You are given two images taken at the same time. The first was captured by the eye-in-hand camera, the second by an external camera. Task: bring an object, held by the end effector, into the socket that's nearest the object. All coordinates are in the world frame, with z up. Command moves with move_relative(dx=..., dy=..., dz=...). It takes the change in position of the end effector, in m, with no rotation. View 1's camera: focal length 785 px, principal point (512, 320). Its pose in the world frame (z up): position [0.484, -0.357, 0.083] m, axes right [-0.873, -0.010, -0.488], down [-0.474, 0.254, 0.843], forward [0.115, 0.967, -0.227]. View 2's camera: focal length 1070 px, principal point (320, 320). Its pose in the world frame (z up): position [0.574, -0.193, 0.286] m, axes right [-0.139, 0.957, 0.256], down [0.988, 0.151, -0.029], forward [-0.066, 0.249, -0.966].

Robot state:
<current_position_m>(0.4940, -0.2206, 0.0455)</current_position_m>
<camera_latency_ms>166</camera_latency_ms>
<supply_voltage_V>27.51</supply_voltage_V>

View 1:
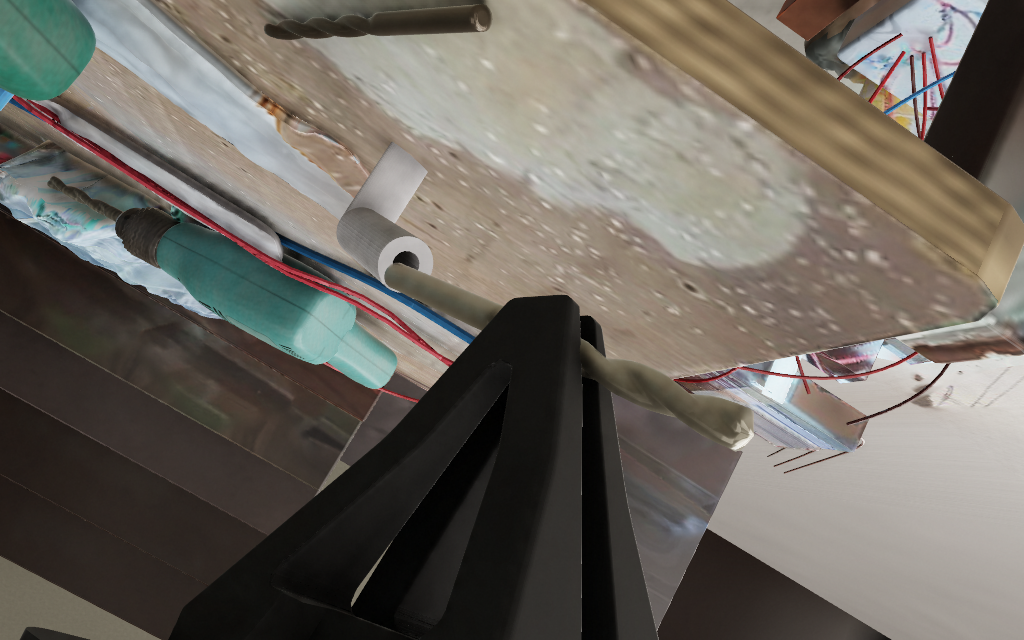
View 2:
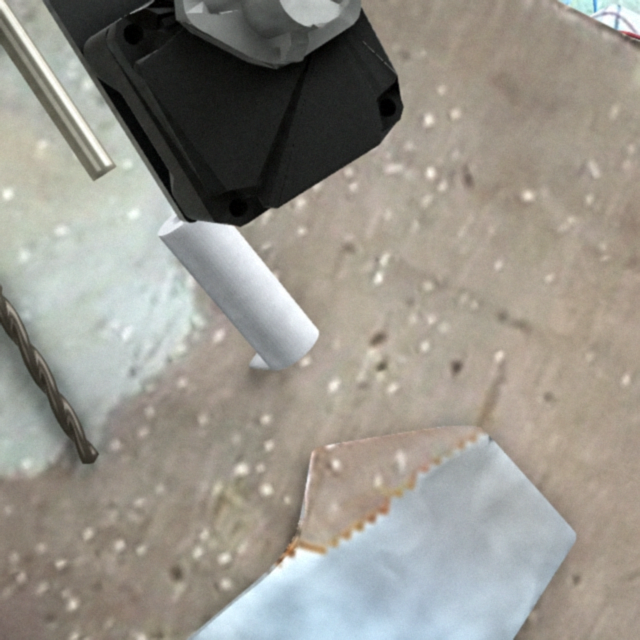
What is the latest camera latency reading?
166 ms
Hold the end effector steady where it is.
move_relative(dx=0.0000, dy=0.0000, dz=0.0000)
